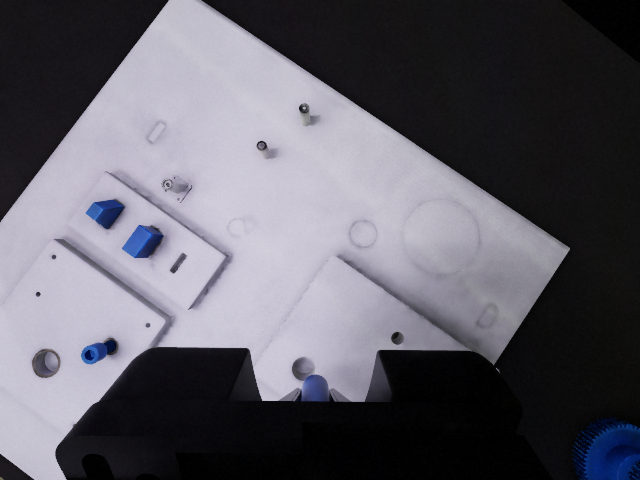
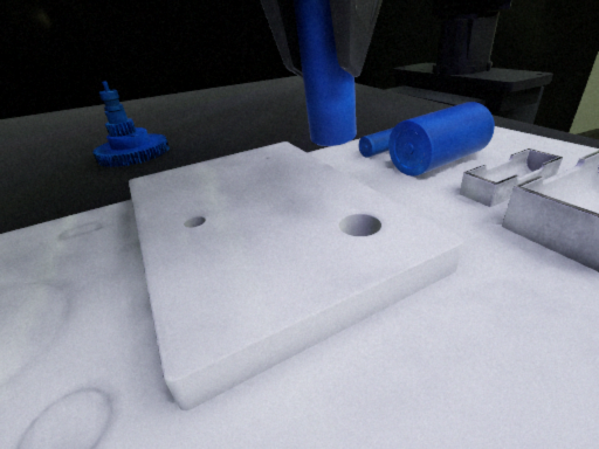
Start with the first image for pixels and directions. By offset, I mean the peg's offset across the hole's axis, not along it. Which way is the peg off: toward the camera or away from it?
Toward the camera, 4 mm.
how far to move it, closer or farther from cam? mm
farther, 4 mm
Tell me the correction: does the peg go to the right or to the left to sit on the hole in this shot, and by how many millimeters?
To the left, 9 millimeters
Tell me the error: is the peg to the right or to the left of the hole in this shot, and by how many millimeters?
To the right, 9 millimeters
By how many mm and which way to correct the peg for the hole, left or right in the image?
9 mm left
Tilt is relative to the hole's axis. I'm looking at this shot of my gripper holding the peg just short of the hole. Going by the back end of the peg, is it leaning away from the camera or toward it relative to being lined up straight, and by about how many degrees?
Toward the camera, 5.6°
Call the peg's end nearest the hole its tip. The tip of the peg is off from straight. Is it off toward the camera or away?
away
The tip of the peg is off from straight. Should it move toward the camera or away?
toward
